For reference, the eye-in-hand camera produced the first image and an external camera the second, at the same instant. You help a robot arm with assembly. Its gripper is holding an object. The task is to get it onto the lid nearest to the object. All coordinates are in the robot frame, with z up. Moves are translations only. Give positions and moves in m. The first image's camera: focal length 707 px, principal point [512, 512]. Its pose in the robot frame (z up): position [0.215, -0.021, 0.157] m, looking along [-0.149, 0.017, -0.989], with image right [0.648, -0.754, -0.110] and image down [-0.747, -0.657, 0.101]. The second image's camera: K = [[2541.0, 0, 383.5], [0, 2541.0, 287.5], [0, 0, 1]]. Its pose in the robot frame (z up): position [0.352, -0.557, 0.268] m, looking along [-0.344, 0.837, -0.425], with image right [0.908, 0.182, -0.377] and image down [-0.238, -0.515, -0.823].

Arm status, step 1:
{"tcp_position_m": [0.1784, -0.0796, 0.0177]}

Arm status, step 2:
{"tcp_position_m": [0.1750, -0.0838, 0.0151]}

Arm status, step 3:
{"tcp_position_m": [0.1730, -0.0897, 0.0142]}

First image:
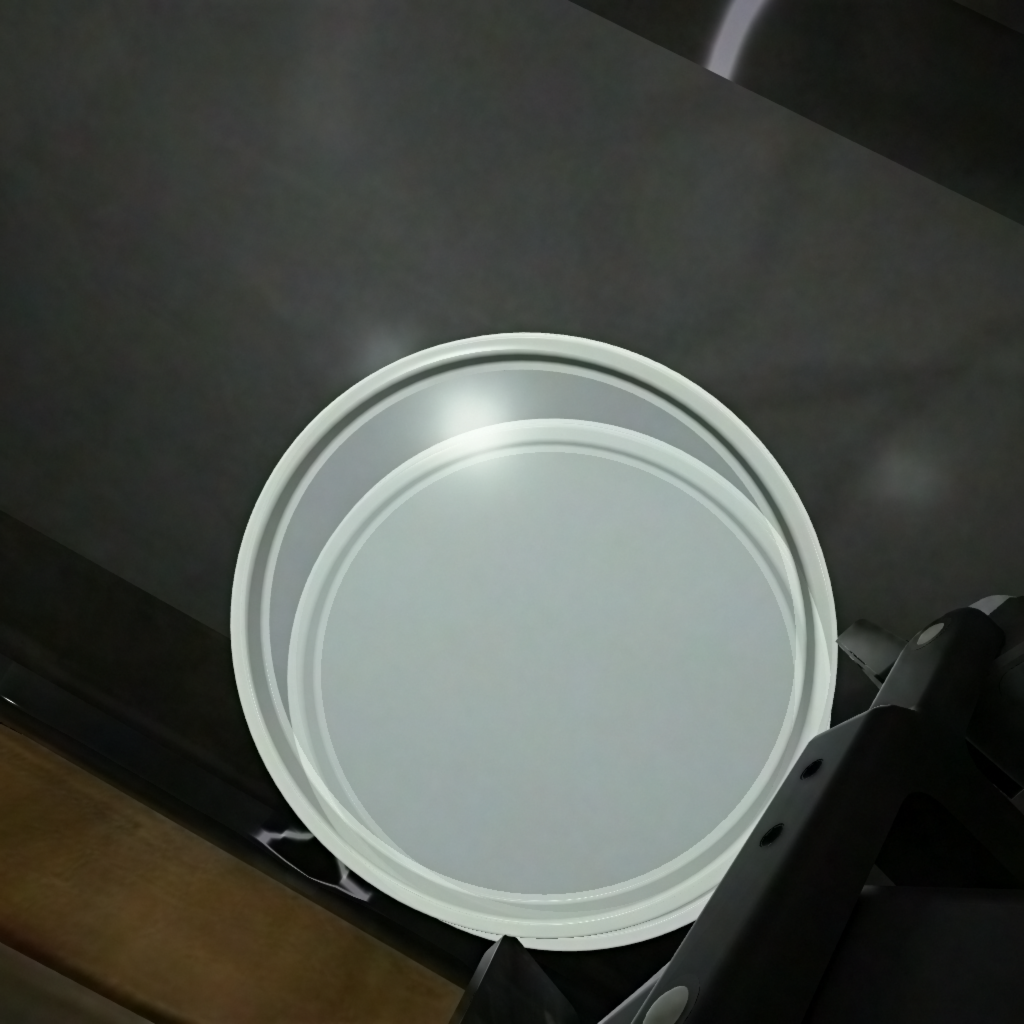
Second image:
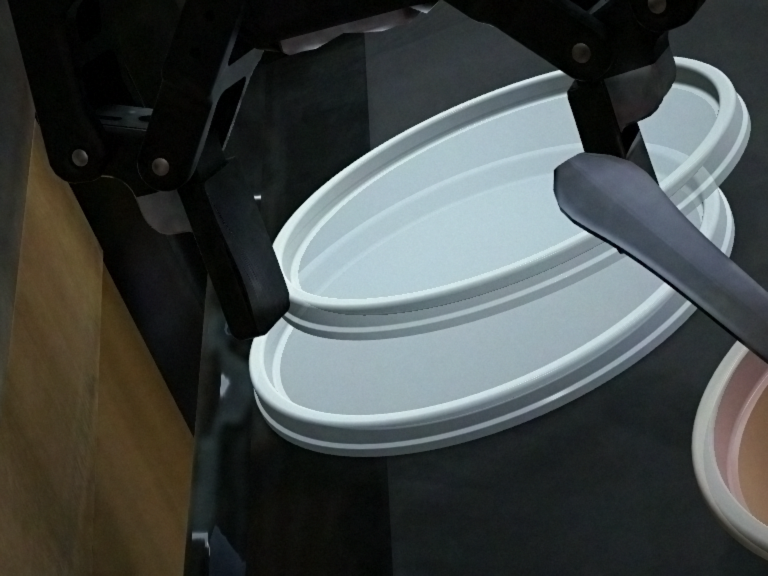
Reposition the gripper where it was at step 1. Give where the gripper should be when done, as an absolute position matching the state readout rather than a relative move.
[0.1784, -0.0796, 0.0177]
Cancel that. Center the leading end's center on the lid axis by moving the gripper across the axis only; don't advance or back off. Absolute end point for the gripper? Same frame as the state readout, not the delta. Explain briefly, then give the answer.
Now at [0.1730, -0.0897, 0.0142]
Move by [-0.0086, -0.0147, 0.0000]
x: 0.1730 - 0.0086 = 0.1644
y: -0.0897 - 0.0147 = -0.1044
z: 0.0142 + 0.0000 = 0.0142
So: [0.1644, -0.1044, 0.0142]
